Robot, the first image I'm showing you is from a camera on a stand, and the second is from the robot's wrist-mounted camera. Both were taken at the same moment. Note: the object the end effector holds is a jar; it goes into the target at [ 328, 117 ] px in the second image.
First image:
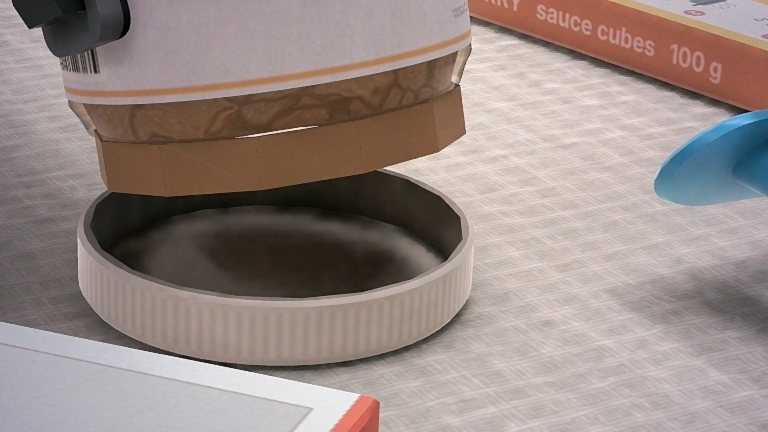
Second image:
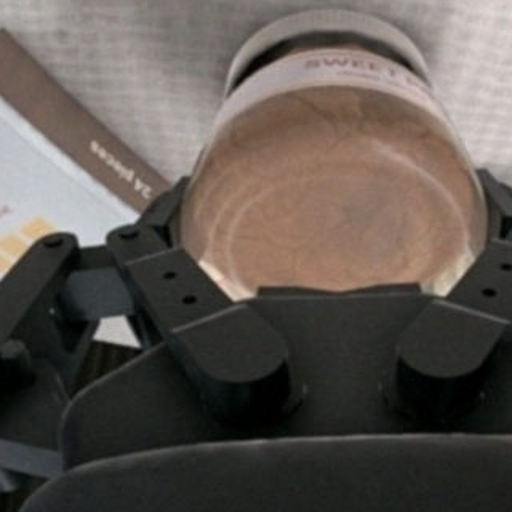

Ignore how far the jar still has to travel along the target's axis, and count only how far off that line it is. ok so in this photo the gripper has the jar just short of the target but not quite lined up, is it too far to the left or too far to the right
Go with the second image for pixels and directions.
too far to the right

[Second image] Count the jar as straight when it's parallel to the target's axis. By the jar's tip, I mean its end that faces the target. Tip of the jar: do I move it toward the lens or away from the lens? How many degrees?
Toward the lens, 15°
